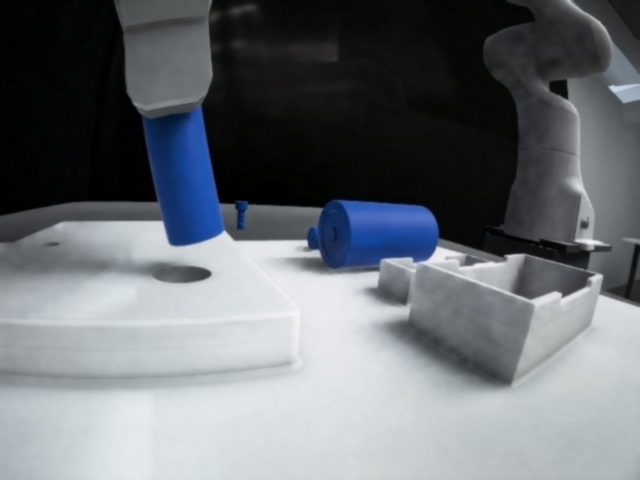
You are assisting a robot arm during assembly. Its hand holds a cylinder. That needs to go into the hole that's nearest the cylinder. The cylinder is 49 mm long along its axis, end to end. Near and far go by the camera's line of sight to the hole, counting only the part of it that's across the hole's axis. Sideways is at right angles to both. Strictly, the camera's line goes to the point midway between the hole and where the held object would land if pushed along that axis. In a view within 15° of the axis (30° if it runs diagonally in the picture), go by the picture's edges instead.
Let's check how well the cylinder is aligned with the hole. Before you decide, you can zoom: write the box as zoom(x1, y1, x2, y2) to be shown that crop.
zoom(90, 100, 340, 350)
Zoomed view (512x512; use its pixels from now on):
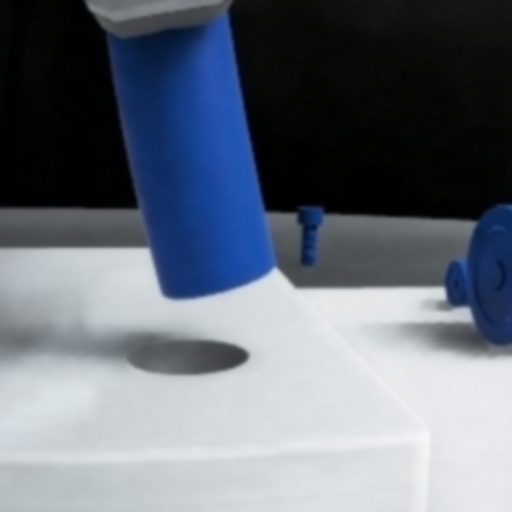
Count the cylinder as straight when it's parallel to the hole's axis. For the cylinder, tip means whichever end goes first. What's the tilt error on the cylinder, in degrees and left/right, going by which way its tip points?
15° right
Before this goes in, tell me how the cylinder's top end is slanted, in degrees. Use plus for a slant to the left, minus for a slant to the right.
+15°
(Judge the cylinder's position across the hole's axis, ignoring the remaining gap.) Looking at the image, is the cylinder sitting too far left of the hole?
No
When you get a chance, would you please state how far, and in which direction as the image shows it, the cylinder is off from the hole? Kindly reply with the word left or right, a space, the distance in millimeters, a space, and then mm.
right 4 mm
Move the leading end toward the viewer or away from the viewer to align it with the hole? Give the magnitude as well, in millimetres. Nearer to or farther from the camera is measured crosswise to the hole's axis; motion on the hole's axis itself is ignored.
0 mm
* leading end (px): x=219, y=281
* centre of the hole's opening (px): x=187, y=355
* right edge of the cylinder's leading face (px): x=276, y=266
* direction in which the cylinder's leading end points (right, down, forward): [0.16, 0.95, 0.28]
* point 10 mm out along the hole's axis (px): x=186, y=281
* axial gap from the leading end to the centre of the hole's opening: 10 mm
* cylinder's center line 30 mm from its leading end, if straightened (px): x=230, y=54
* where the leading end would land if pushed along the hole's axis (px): x=220, y=354
